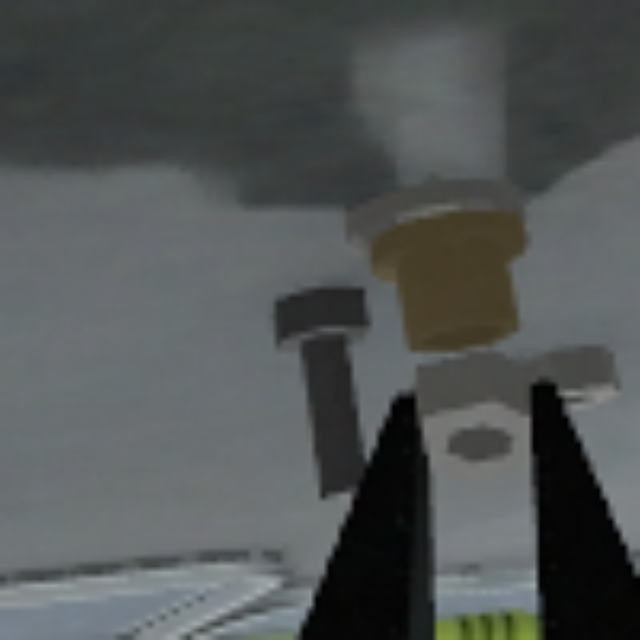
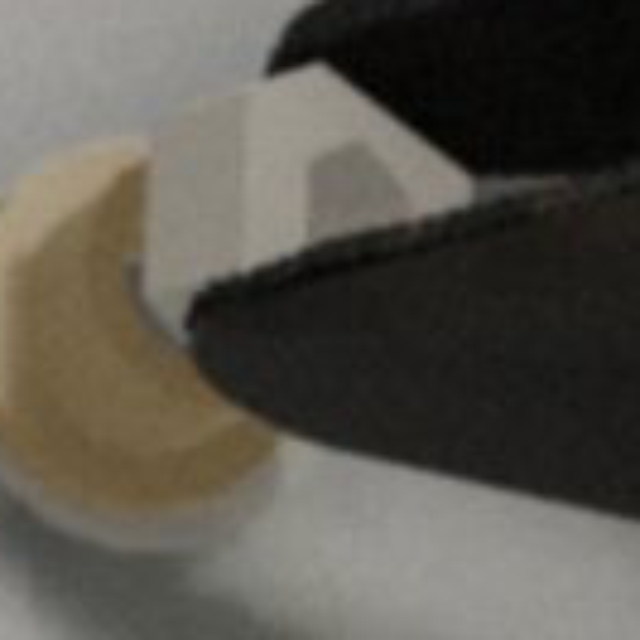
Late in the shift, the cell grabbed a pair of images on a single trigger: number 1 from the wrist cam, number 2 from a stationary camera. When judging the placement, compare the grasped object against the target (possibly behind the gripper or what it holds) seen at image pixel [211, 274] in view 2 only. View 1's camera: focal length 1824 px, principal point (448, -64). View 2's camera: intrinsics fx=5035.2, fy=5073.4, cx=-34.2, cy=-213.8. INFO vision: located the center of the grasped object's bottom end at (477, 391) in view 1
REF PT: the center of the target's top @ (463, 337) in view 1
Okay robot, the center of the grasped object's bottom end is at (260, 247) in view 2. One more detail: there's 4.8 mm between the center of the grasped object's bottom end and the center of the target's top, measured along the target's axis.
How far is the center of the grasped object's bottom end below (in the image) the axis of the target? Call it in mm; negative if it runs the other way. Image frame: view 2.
0.3
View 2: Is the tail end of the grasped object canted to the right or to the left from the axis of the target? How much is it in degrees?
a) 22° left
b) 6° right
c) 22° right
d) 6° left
c
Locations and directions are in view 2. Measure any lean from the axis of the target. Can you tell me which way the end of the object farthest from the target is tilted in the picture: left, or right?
Right
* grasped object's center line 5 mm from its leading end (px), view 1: (479, 444)
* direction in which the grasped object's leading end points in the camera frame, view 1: [-0.03, -0.69, 0.72]
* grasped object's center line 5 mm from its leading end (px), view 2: (359, 219)
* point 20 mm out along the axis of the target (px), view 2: (439, 114)
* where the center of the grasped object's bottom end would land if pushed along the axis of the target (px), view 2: (210, 283)
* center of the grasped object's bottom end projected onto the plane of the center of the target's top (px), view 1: (467, 336)
